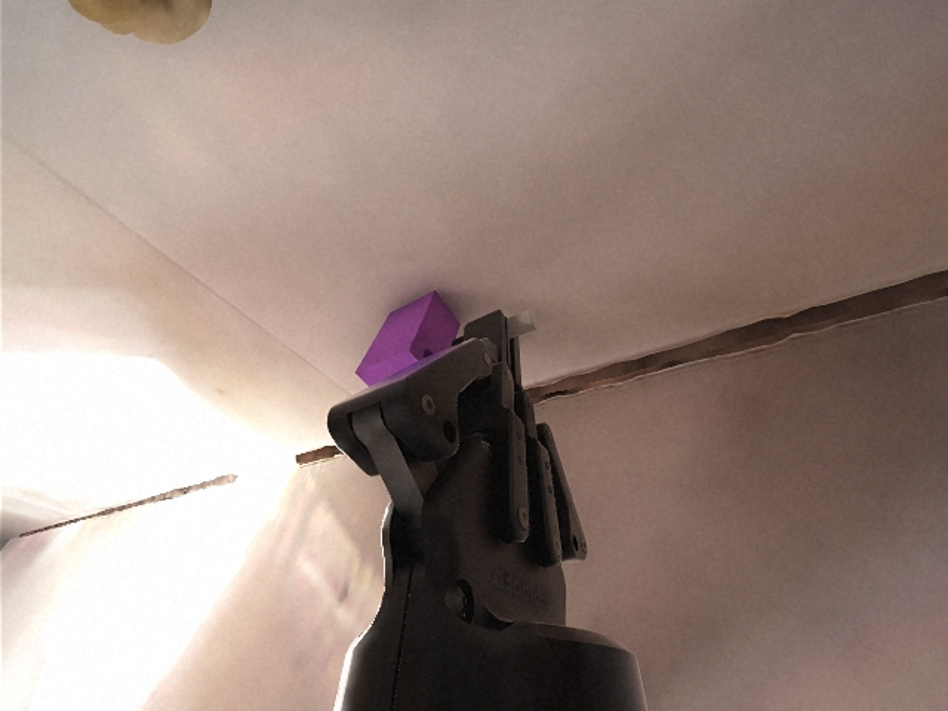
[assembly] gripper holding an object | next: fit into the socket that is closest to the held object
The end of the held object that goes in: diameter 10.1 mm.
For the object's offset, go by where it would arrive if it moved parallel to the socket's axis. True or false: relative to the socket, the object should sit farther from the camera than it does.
False

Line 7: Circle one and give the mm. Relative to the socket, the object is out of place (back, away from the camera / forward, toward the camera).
Back, away from the camera, 3.2 mm

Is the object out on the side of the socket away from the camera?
Yes
